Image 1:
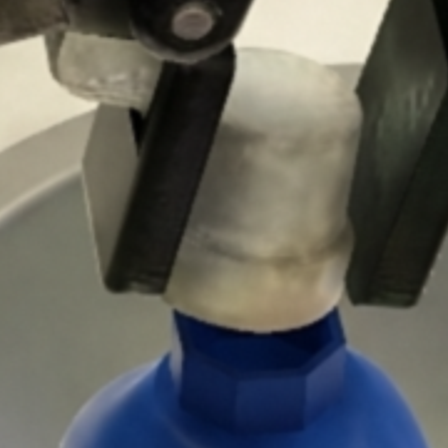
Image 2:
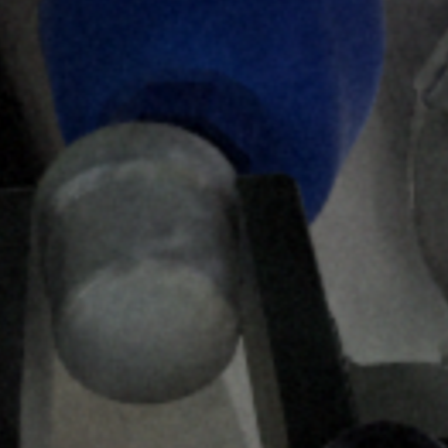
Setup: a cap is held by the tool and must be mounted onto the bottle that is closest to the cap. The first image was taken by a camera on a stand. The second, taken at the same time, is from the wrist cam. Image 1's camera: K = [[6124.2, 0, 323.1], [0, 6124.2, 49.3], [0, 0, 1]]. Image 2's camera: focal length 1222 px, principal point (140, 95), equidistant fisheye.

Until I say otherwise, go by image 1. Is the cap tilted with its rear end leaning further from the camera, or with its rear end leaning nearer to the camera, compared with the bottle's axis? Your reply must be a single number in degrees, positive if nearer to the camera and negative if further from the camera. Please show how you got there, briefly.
If it were straight, the cap would be seen about 52° from end-on
It's seen about 56° from end-on
Its rear end leans 56 - 52 = 4° further from the camera, so its leading end points nearer to the camera
So: -4
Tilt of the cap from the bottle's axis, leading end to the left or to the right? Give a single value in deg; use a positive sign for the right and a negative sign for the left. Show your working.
Leading end at (232, 266)
20 mm back along its center line: (273, 120)
If it were straight, that would be at (238, 122)
The difference has a component of 34.7 px to the right
At about 9.17 px/mm, that's 34.7 / 9.17 = 3.8 mm
Its rear end leans asin(3.8 / 20) = 11° that way, so its leading end points to the left
So: -11
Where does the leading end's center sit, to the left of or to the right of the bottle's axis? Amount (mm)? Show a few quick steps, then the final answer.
Leading end at (232, 266), bottle at (258, 324)
Gap along the axis ≈ 8.1 mm
Pushed straight on, it lands at (230, 323)
Its miss has a component of 28.4 px to the left
Scale that way ≈ 8.95 px/mm
Offset = 28.4 / 8.95 = 3.2 mm
So: left, 3.2 mm
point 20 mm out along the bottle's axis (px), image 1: (265, 182)
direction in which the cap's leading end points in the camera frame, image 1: [-0.23, 0.81, 0.53]
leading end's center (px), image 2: (138, 212)
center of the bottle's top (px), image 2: (174, 180)
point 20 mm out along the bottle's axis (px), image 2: (151, 279)
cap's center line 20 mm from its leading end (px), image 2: (147, 318)
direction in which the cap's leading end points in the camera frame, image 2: [-0.05, -0.47, 0.88]
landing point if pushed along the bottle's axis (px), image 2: (148, 175)
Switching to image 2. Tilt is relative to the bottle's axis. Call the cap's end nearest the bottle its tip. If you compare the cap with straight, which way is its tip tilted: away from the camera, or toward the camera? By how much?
Away from the camera, 4 degrees
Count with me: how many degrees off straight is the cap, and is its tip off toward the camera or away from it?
4 degrees, away from the camera.
